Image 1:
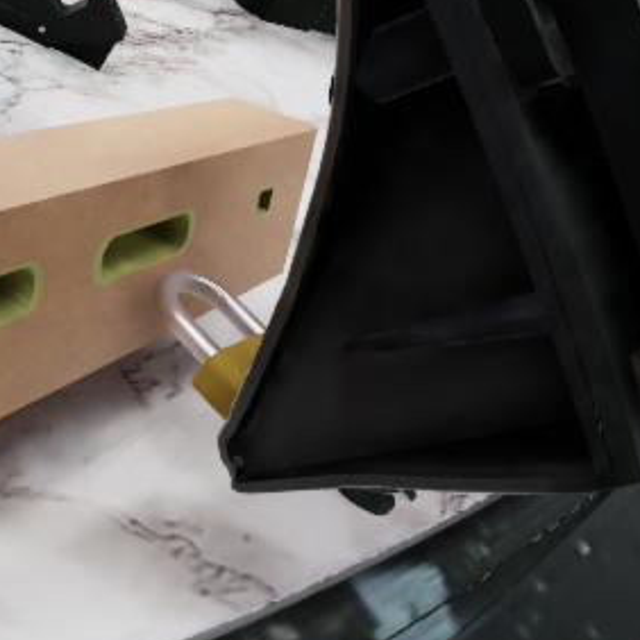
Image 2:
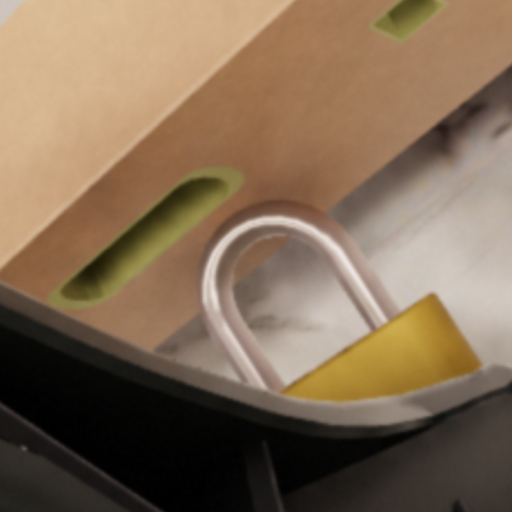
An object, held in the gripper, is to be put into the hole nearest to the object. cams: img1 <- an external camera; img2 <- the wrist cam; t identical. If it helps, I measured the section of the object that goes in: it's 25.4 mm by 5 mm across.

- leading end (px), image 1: (167, 273)
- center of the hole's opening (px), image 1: (147, 245)
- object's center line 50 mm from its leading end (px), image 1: (327, 437)
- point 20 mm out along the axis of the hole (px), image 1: (226, 282)
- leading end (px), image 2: (232, 214)
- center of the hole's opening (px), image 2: (144, 241)
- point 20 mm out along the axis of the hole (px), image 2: (198, 368)
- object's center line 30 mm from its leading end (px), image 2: (350, 394)
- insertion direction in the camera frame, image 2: [-0.43, -0.83, 0.35]
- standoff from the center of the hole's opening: 0.2 mm
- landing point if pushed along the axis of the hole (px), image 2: (231, 212)
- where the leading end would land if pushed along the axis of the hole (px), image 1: (166, 272)

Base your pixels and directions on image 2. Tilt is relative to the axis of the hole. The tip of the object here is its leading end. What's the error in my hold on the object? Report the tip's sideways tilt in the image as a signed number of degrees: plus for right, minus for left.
-9°

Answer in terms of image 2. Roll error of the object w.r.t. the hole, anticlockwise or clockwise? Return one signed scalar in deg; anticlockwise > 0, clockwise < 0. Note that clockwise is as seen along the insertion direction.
-7

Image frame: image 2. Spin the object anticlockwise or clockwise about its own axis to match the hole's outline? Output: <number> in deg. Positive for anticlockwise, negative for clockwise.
7

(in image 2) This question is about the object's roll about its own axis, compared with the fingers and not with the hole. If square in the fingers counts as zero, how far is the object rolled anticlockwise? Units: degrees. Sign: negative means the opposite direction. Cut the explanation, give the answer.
-9

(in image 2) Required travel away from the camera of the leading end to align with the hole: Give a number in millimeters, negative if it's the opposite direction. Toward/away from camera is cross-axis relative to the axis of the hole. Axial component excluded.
-2.4

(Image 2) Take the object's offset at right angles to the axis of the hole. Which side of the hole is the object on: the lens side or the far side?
the far side

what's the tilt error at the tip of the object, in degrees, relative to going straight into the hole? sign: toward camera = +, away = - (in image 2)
+19°

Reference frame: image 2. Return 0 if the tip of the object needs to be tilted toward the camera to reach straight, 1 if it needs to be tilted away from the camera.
1

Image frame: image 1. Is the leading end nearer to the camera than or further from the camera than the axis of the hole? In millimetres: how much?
further, 12.2 mm
